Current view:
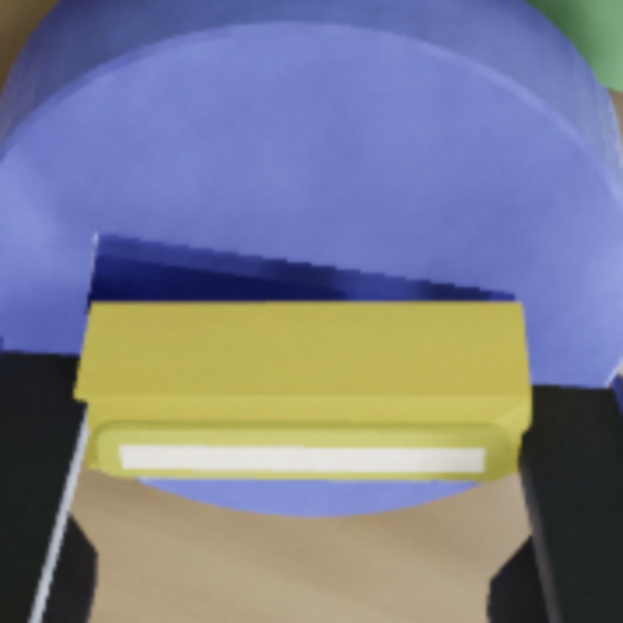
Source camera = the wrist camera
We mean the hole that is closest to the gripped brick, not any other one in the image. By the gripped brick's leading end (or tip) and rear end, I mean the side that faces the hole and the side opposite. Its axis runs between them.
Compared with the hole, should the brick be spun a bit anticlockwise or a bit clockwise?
clockwise
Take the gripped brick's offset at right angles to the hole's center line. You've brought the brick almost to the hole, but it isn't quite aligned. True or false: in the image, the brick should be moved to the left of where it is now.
True
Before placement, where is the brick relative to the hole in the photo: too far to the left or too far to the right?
It's too far to the right.
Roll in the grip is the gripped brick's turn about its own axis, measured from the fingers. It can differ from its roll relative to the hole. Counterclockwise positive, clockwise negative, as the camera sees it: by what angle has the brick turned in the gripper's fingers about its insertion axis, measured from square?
5°
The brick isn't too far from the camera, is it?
No, it isn't.
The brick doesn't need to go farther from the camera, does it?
Yes, it does.
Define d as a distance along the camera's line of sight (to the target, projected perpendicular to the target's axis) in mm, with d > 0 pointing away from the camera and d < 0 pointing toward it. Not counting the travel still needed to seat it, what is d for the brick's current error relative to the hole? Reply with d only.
-2.2
